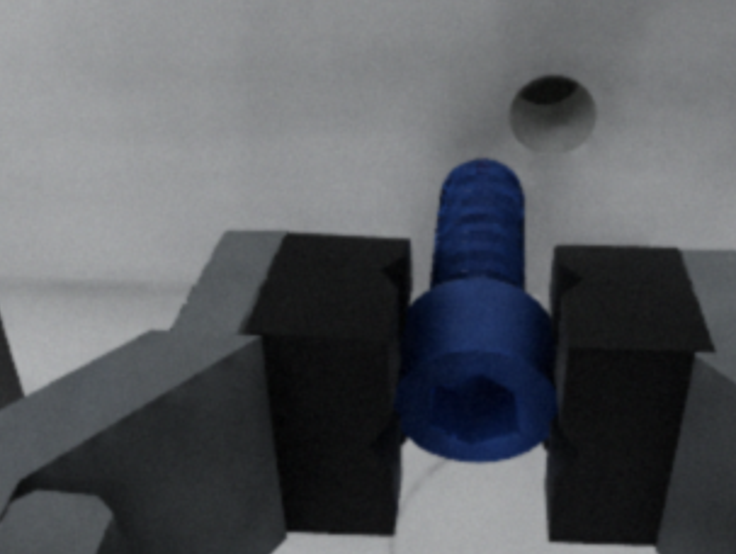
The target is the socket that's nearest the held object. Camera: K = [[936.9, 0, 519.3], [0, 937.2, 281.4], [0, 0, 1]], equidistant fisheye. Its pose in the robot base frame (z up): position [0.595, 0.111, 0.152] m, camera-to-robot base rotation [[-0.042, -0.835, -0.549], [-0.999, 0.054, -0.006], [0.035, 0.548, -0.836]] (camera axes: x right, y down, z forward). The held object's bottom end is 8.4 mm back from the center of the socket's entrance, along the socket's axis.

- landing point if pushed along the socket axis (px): (482, 157)

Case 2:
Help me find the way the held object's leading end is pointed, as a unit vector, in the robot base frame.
[0.11, -0.02, -0.99]

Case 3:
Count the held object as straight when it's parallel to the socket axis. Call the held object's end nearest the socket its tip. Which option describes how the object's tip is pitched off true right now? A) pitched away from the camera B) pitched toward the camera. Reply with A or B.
B

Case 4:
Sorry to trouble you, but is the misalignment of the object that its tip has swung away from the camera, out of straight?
No
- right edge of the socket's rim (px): (595, 113)
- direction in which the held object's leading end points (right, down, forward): [-0.01, -0.64, 0.77]

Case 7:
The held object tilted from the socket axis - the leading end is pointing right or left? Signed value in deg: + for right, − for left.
2

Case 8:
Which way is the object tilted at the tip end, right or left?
Right
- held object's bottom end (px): (482, 193)

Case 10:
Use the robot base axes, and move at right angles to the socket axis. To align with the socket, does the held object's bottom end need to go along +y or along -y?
-y
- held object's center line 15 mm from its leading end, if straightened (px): (483, 277)
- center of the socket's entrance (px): (553, 116)
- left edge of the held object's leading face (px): (440, 196)
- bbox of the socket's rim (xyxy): [510, 77, 595, 155]
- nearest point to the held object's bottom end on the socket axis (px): (558, 151)

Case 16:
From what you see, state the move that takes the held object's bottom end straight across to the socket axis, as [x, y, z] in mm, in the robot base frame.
[4.2, -7.5, 0.0]

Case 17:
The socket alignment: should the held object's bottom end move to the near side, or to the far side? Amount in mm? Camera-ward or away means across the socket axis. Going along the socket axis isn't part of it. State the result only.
4.0 mm to the near side

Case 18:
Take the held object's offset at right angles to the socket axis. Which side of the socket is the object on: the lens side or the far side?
the far side
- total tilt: 6°
